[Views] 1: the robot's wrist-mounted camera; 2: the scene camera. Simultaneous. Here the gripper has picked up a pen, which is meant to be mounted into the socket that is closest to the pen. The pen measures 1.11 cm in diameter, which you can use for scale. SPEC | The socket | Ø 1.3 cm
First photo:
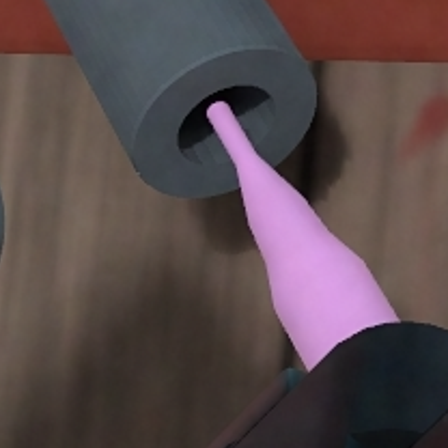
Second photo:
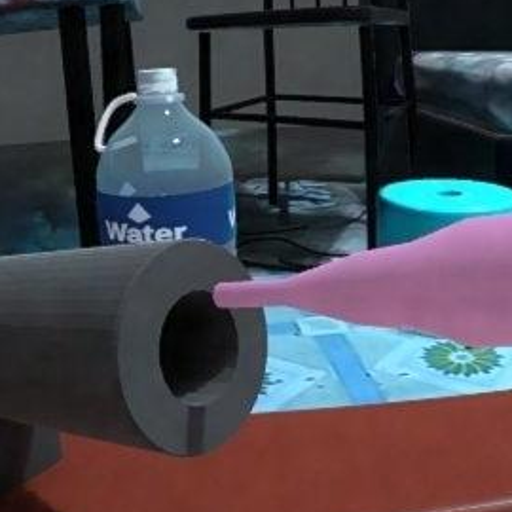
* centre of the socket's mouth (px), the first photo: (226, 125)
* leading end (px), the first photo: (217, 110)
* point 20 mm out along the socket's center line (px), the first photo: (293, 238)
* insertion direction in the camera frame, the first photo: [-0.42, -0.66, 0.62]
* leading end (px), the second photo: (221, 295)
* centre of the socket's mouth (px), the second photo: (200, 348)
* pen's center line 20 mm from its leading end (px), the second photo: (378, 287)
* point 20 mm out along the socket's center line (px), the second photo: (353, 353)
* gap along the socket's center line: 2.3 mm
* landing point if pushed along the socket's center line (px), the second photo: (206, 295)
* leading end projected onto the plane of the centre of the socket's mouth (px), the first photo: (210, 98)

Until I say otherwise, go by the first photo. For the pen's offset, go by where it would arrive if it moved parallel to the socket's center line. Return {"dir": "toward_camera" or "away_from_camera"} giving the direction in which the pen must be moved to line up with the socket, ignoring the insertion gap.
{"dir": "away_from_camera"}

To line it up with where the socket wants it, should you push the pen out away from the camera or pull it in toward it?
Push out

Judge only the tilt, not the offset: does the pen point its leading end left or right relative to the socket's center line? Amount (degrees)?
0°

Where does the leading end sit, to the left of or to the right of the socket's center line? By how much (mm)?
0.0 mm
